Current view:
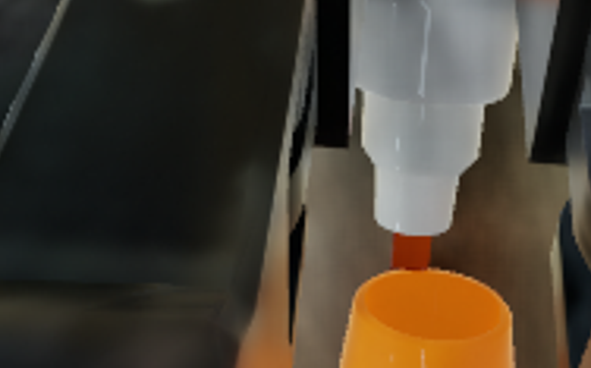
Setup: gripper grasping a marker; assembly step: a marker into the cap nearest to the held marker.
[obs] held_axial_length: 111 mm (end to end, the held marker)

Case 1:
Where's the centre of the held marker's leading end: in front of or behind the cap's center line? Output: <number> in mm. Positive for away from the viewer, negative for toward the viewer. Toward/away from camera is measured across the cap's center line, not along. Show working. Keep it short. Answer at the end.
Leading end at (407, 277), cap at (432, 303)
Gap along the axis ≈ 1.3 mm
Pushed straight in, it lands at (405, 290)
Its miss has a component of 9.6 px away from the viewer
Scale that way ≈ 5.07 px/mm
Offset = 9.6 / 5.07 = 1.9 mm
Answer: 1.9
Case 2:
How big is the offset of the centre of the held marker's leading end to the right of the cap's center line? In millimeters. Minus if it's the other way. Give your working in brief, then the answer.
Leading end at (407, 277), cap at (432, 303)
Gap along the axis ≈ 1.3 mm
Pushed straight in, it lands at (405, 290)
Its miss has a component of 28.2 px to the left
Scale that way ≈ 10.48 px/mm
Offset = 28.2 / 10.48 = 2.7 mm
Answer: -2.7
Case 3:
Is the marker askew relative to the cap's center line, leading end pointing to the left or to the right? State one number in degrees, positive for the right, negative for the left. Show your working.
Leading end at (407, 277)
20 mm back along its center line: (426, 72)
If it were straight, that would be at (425, 72)
The difference has a component of 0.6 px to the right
At about 10.39 px/mm, that's 0.6 / 10.39 = 0.1 mm
Its tail end leans asin(0.1 / 20) = 0° that way
Answer: 0
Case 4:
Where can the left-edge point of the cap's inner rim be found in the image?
(365, 295)
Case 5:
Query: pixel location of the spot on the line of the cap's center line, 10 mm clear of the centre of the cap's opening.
(442, 199)
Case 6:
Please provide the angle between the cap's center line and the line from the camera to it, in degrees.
64 degrees
